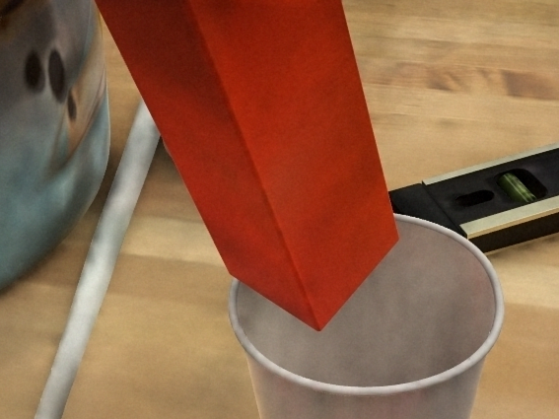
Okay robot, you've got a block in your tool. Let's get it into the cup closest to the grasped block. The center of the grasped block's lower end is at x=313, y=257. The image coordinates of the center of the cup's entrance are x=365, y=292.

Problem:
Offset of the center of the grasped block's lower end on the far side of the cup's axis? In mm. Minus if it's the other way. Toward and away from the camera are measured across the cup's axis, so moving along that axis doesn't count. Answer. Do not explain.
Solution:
6

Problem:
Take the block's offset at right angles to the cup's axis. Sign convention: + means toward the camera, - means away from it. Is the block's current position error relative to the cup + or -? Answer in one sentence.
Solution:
The error is -.

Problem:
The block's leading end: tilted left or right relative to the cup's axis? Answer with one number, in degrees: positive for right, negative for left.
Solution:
10

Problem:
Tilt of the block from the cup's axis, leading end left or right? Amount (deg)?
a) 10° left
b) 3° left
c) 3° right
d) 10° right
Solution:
d

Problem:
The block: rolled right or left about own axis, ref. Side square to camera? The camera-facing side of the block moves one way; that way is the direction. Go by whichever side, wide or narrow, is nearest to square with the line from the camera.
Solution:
Right

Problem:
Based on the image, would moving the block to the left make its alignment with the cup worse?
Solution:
Yes

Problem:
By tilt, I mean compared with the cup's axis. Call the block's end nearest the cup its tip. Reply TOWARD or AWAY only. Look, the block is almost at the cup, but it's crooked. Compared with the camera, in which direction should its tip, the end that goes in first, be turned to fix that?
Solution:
TOWARD

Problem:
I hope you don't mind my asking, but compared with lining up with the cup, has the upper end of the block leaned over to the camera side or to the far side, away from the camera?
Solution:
Camera side
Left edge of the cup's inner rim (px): x=235, y=294
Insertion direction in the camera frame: [0.05, 0.78, 0.62]
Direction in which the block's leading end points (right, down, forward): [0.23, 0.55, 0.81]
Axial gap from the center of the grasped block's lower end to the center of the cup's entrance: 8 mm
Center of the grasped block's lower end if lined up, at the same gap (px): x=365, y=270
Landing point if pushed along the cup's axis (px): x=314, y=278
